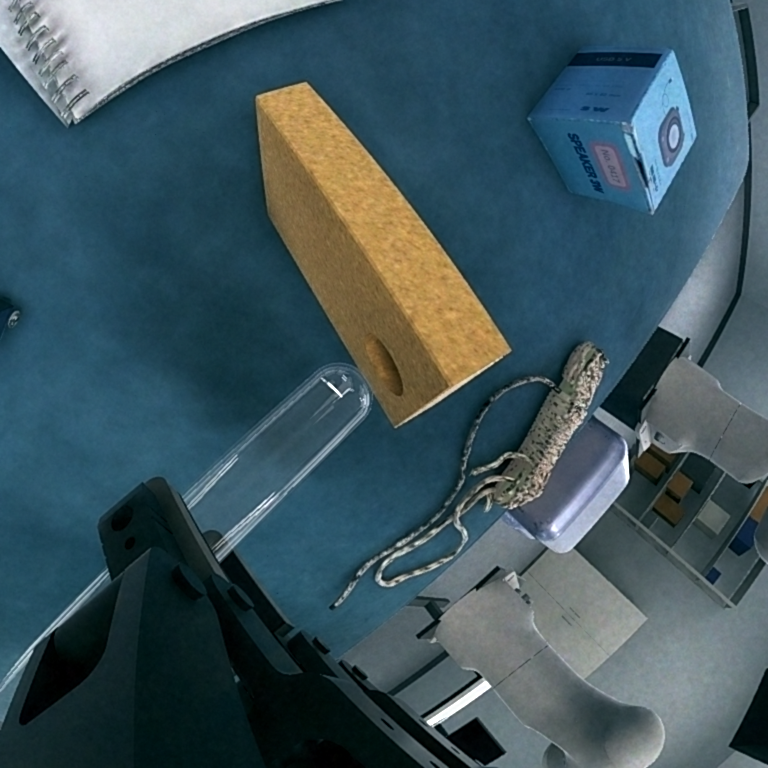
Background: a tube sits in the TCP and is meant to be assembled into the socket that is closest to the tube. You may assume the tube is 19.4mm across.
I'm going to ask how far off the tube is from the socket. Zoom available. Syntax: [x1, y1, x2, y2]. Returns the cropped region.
[200, 300, 520, 620]
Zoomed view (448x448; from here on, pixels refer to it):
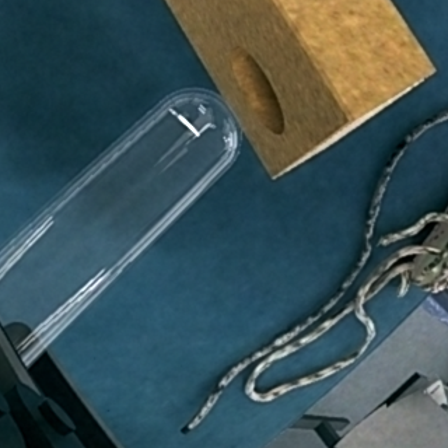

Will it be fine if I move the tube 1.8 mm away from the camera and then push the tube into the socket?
No. That move goes the wrong way. Tilt the tube's tail end 13 degrees up in the image and 14 degrees away from the camera, pivoting on its leading end. Move the tube 1.8 mm toward the camera. Then guide it straight in.
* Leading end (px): (225, 106)
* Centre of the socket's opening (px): (256, 90)
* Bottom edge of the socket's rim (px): (280, 134)
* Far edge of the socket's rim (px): (244, 96)
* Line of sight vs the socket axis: 73 degrees
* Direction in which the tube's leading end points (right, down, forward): [0.63, -0.62, 0.47]
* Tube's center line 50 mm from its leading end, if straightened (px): (16, 221)
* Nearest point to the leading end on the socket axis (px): (227, 106)
